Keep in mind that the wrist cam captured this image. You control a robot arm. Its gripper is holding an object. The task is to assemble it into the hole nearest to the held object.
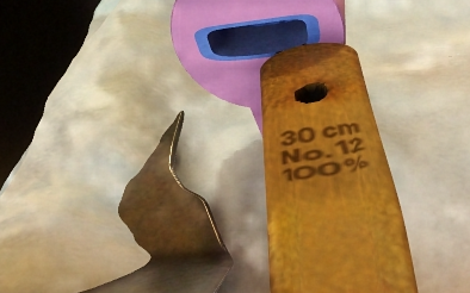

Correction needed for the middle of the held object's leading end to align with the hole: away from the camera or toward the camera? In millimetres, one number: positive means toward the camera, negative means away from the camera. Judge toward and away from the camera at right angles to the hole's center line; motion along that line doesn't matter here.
2.5
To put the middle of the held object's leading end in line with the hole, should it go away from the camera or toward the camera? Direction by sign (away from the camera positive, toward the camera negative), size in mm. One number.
-2.5
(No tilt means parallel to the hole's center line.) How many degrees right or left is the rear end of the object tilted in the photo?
6° right.
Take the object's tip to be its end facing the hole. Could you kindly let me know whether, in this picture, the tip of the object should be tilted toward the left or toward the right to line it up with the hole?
The tip should be tilted toward the right.
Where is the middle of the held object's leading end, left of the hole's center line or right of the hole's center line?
Right
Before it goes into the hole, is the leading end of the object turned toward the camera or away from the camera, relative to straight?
away
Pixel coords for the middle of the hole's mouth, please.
[258, 39]
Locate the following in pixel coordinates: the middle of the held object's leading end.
[307, 56]
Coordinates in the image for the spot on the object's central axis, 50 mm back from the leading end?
[331, 202]
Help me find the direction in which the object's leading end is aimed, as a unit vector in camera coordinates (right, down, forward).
[-0.10, -0.63, 0.77]
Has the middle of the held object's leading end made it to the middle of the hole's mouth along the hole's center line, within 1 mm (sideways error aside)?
Yes
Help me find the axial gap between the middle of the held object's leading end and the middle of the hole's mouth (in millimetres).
0.7 mm
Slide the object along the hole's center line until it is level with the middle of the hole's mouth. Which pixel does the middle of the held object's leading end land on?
[307, 55]
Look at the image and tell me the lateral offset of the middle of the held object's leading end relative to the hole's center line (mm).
11.9 mm
